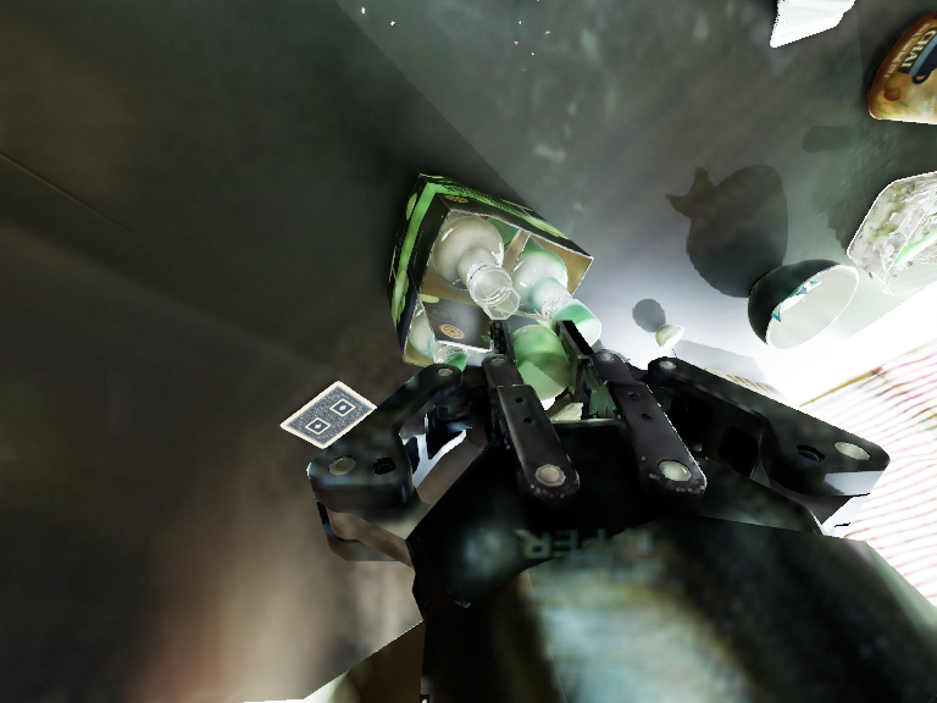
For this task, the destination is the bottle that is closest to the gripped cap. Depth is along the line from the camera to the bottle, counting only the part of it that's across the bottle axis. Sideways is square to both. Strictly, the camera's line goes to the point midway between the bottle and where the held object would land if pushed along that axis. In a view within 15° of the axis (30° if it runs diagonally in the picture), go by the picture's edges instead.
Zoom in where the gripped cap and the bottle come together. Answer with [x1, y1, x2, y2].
[430, 230, 600, 400]
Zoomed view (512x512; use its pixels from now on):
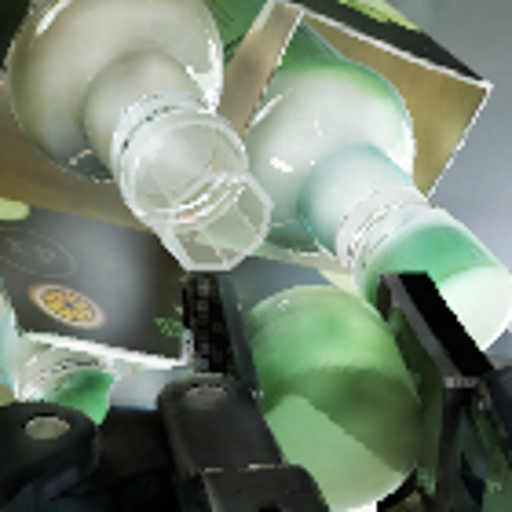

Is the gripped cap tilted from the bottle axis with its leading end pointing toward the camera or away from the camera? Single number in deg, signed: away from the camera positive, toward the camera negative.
13

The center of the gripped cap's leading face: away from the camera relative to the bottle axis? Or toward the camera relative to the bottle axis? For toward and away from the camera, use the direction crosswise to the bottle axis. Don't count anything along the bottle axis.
away

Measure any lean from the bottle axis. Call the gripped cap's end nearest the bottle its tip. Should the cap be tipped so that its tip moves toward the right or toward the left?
Its tip should move toward the left.

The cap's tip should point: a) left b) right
a
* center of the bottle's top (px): (218, 223)
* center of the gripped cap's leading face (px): (307, 357)
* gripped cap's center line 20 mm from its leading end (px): (331, 433)
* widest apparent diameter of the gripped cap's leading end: 167 px
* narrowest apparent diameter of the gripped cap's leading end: 139 px
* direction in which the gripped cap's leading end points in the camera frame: [-0.01, -0.52, 0.86]
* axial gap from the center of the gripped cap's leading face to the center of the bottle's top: 37.8 mm
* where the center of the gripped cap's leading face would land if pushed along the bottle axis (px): (223, 234)
